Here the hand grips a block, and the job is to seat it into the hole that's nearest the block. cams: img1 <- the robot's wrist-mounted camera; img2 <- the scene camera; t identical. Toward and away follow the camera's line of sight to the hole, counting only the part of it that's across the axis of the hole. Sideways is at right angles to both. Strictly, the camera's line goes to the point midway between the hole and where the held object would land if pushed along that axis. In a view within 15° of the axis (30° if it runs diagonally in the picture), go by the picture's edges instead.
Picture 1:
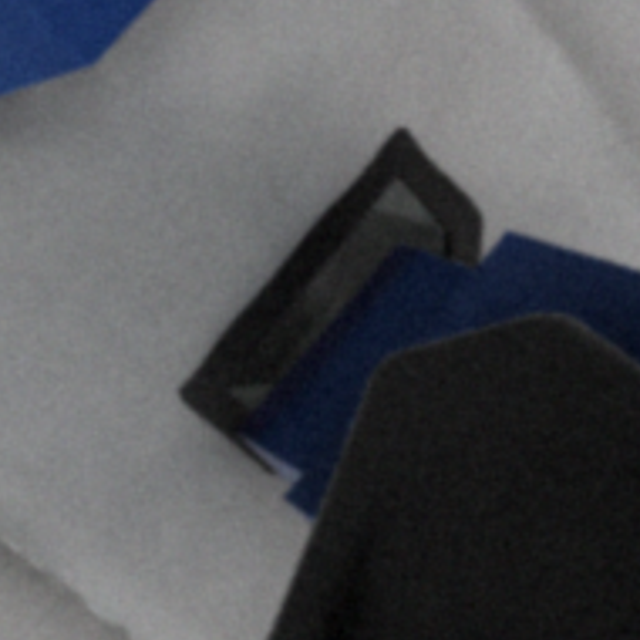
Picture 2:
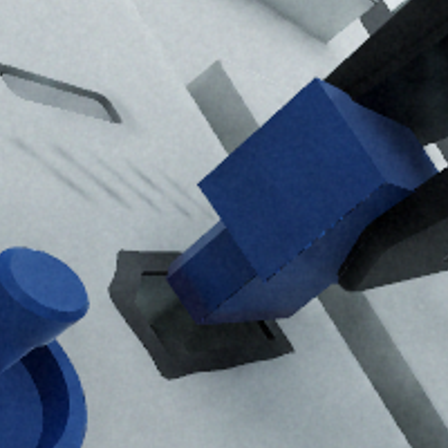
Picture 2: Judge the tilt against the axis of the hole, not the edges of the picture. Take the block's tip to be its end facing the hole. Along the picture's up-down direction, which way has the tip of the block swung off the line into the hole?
Downward

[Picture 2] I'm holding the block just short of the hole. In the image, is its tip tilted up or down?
Down

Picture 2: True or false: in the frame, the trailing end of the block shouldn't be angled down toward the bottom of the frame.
False

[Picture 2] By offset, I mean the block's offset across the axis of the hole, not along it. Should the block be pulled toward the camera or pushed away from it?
pulled

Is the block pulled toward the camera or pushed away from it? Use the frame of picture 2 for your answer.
pushed

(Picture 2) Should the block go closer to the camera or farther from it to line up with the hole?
Closer
